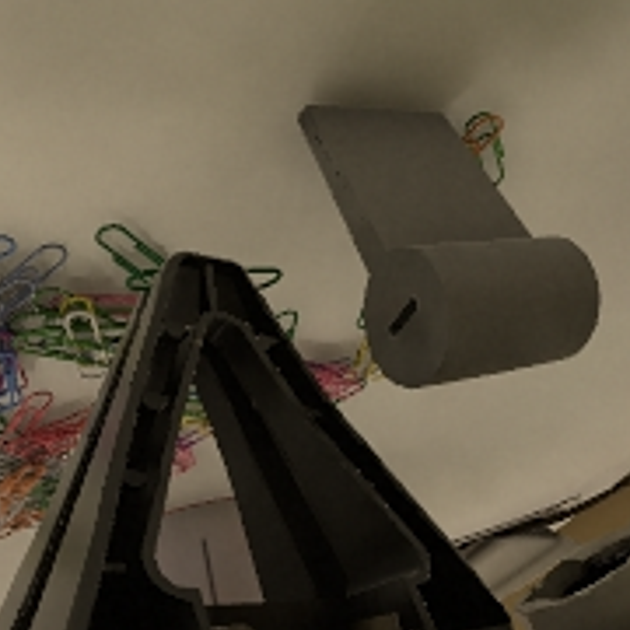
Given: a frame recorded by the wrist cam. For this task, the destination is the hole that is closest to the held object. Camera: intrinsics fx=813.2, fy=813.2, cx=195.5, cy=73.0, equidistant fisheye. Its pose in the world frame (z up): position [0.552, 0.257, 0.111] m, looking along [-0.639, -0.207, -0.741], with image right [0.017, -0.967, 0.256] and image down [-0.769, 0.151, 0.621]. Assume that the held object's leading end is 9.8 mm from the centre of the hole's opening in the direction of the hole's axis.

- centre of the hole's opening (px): (403, 317)
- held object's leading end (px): (278, 278)
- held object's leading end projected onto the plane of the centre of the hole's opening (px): (324, 276)
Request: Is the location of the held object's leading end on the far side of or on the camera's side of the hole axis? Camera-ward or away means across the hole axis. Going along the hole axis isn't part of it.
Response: far side
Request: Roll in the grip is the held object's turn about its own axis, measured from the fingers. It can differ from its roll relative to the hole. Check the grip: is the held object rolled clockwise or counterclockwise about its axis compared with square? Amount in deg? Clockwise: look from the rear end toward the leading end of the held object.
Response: Hard to tell from this view: probably between 20° clockwise and 8° counterclockwise. I'd look again from closer, or from another side.
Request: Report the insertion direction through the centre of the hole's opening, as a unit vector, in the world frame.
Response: [-0.28, -0.96, 0.00]
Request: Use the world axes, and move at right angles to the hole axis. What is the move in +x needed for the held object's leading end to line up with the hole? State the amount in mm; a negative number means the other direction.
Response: 14.3
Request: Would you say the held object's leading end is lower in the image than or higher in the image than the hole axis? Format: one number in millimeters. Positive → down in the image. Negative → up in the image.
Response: -8.4
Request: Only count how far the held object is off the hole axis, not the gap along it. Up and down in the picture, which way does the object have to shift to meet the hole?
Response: Down
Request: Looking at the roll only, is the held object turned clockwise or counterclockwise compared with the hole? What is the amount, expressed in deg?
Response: Unclear from this view: somewhere between 28° clockwise and 0°. A closer look or another angle would help.
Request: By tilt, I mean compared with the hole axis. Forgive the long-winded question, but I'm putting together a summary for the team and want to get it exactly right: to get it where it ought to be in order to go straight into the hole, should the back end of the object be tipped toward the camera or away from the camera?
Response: Away
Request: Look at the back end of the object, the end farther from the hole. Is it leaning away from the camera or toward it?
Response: Toward it
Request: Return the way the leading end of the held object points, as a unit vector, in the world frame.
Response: [-0.39, -0.92, -0.08]
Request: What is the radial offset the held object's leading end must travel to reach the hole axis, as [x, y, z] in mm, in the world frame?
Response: [14.3, -4.2, 21.0]
